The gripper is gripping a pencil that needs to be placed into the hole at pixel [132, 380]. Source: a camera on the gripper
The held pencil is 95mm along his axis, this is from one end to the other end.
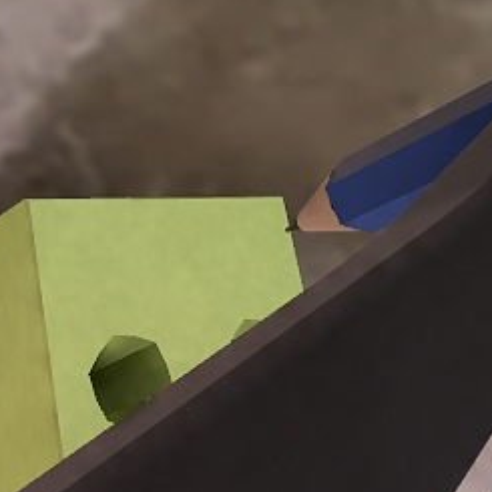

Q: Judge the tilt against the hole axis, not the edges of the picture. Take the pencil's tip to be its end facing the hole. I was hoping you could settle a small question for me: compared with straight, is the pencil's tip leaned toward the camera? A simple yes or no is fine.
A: No
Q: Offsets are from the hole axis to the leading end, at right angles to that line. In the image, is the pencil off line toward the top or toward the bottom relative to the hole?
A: Toward the top
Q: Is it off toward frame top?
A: Yes
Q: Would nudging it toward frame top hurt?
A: Yes
